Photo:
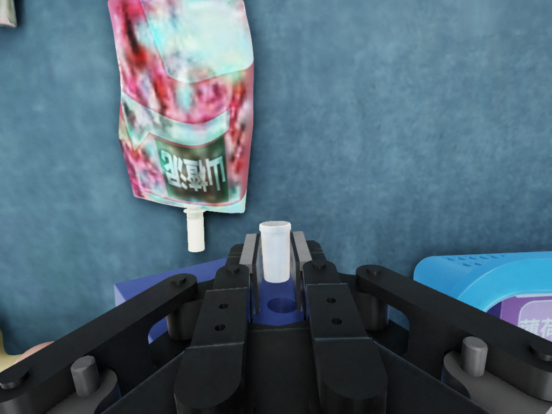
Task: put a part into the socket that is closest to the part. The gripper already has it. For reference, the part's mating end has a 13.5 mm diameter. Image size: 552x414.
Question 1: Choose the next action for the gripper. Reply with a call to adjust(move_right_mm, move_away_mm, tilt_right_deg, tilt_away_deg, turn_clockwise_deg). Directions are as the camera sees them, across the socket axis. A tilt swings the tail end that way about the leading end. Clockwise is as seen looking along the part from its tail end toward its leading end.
adjust(3.2, 1.2, 4, -4, 0)

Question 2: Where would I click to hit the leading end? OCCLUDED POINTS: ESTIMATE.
(276, 278)

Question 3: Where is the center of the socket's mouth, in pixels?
(282, 305)

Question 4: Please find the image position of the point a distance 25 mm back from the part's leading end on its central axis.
(275, 228)

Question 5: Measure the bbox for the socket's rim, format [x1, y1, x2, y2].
[266, 297, 297, 313]

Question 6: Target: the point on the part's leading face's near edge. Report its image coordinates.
(276, 283)

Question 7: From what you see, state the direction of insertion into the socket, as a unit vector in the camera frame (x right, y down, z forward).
[-0.04, 0.98, 0.21]

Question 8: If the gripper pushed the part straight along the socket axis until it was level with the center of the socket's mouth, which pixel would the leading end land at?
(275, 305)

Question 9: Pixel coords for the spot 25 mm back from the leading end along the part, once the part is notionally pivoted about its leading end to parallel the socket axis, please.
(279, 229)
